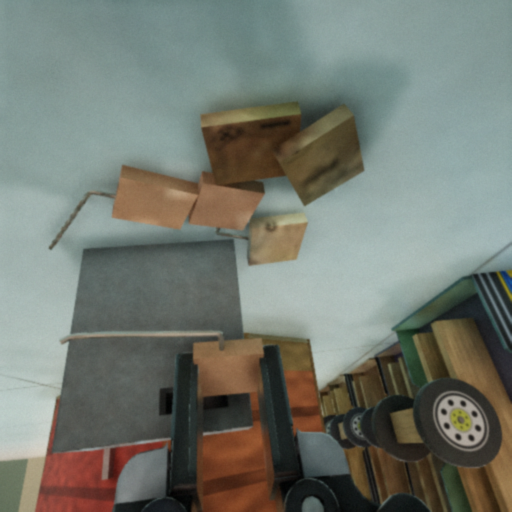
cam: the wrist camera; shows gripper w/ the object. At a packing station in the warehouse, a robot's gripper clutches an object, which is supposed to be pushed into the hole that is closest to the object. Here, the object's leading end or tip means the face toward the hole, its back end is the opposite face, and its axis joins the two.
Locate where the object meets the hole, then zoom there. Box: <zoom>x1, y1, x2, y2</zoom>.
<zoom>110, 270, 350, 510</zoom>
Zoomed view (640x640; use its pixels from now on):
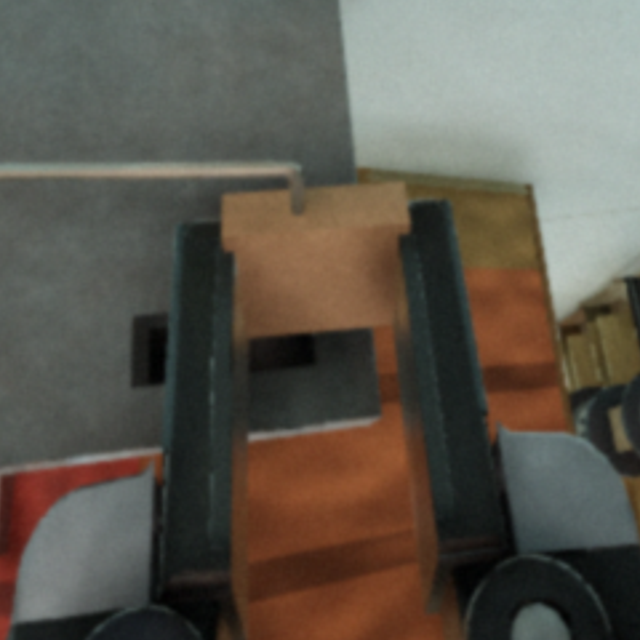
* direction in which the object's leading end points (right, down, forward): [-0.04, 0.74, 0.67]
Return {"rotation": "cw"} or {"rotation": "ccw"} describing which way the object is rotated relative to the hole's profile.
{"rotation": "cw"}
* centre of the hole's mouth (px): [223, 340]
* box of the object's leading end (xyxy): [238, 284, 400, 338]
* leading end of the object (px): [319, 311]
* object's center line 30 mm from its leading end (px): [314, 181]
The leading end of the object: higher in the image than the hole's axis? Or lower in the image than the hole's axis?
higher
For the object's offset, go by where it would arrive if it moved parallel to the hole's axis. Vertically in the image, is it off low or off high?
High
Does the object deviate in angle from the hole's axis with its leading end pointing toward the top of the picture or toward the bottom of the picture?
down
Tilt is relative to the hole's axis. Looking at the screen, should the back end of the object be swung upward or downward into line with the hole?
downward
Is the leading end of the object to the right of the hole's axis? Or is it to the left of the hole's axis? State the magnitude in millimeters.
right, 12.9 mm
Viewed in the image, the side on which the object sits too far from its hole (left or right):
Right
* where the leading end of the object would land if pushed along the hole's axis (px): [319, 317]
